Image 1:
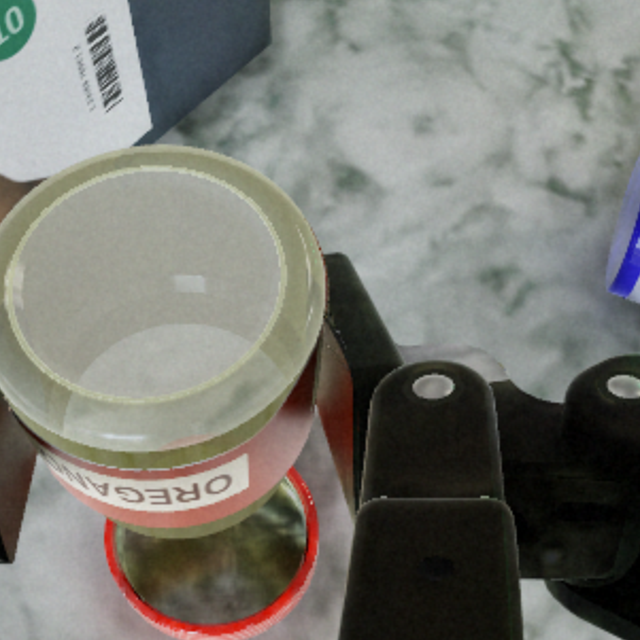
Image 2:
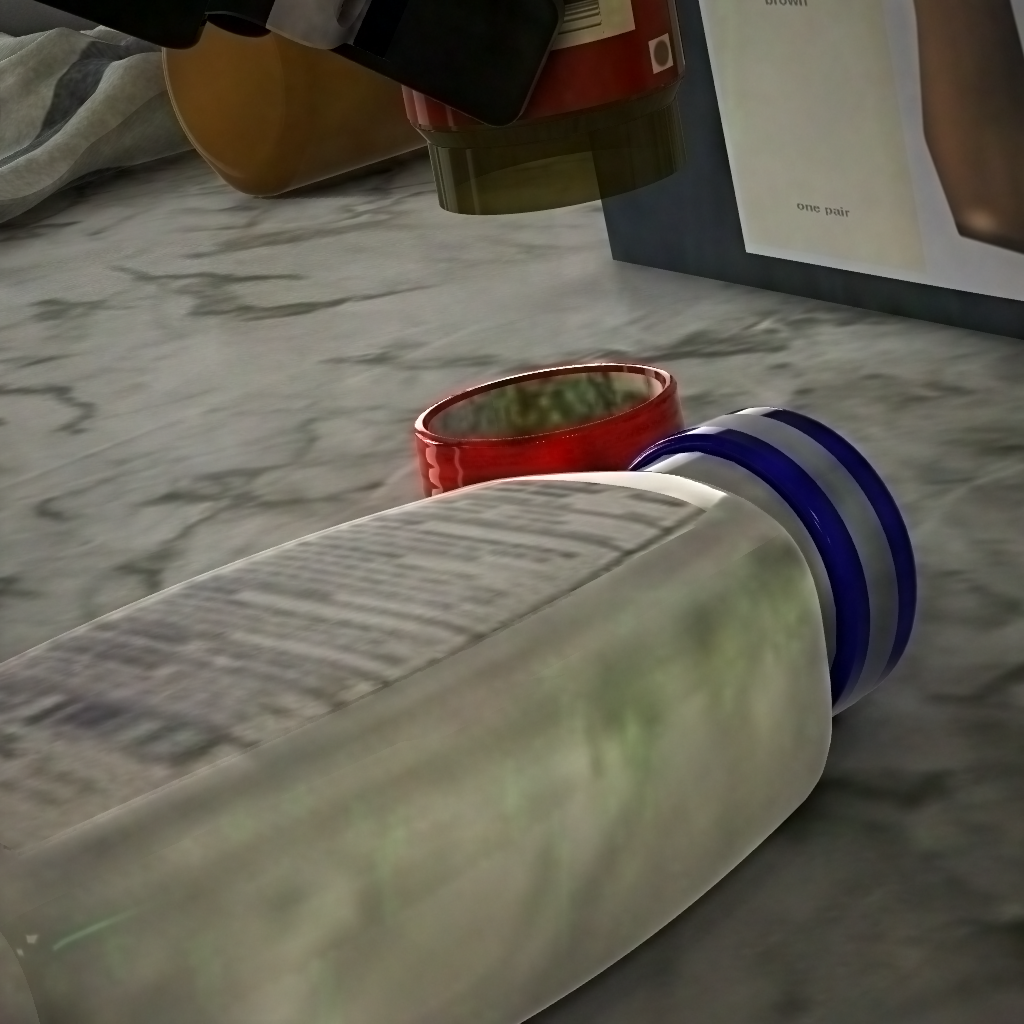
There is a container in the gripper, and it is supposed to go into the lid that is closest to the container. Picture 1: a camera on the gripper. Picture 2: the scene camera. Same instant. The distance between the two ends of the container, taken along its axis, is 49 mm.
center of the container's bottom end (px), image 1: [179, 425]
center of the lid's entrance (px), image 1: [210, 530]
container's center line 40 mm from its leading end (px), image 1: [150, 308]
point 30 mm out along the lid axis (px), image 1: [195, 484]
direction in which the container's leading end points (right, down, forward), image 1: [0.10, 0.59, 0.80]
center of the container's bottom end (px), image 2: [562, 181]
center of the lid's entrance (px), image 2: [544, 401]
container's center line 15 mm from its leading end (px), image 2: [545, 88]
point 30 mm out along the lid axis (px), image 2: [512, 222]
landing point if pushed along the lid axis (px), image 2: [599, 392]
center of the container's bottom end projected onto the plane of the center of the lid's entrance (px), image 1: [198, 490]
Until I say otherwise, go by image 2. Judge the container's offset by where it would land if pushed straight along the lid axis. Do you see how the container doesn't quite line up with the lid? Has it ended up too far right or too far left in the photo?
It's ended up too far right.
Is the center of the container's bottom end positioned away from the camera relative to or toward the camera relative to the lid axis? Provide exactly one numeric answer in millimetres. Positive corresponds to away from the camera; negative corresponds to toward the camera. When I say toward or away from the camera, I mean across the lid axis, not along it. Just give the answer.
-1
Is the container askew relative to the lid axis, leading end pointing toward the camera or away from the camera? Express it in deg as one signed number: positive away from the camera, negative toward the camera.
1.1
